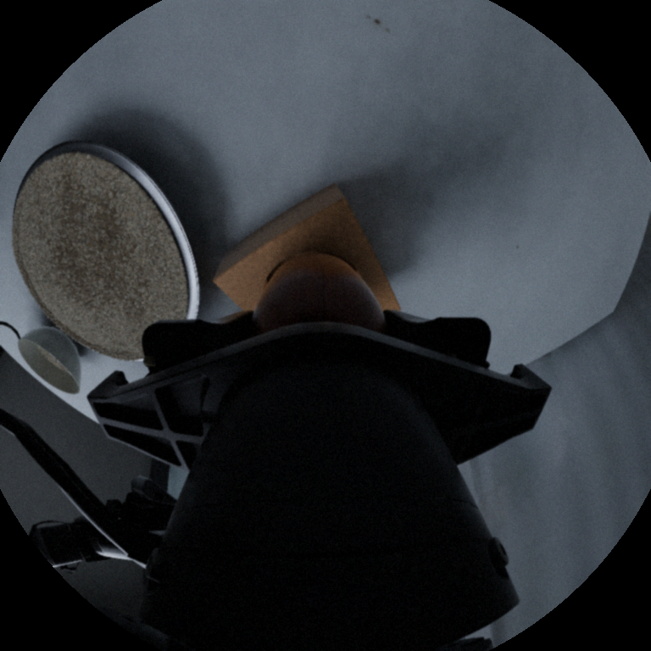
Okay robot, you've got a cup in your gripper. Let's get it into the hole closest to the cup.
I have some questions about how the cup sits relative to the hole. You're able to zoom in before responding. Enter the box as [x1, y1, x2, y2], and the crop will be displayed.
[170, 150, 390, 370]
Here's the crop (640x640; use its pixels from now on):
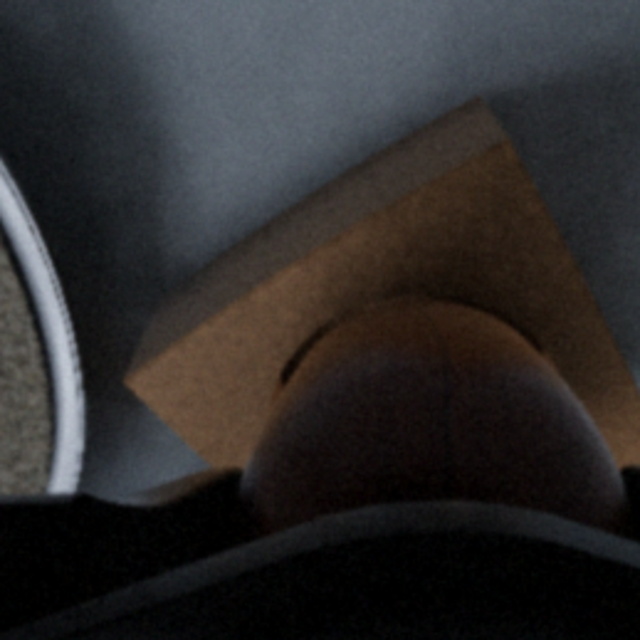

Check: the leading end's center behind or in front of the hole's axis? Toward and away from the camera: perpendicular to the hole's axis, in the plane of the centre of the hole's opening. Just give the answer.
in front

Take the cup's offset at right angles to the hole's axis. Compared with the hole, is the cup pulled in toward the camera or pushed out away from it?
Pulled in

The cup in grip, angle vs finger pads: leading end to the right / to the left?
left

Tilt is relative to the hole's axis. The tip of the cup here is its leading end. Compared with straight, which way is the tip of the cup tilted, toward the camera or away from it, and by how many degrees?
Away from the camera, 4°

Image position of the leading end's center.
(420,421)

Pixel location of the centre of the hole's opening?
(418,426)

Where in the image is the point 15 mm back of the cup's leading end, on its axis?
(423,459)

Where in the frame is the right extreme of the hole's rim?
(564,411)

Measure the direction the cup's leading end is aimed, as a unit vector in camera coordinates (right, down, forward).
[-0.08, -0.64, 0.76]

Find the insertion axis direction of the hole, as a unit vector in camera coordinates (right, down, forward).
[-0.10, -0.70, 0.71]

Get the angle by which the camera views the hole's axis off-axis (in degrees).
38

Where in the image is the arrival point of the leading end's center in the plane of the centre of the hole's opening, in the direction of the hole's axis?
(418,400)

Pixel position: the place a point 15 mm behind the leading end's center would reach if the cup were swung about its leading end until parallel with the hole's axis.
(425,462)

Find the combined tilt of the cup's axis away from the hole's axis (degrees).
4
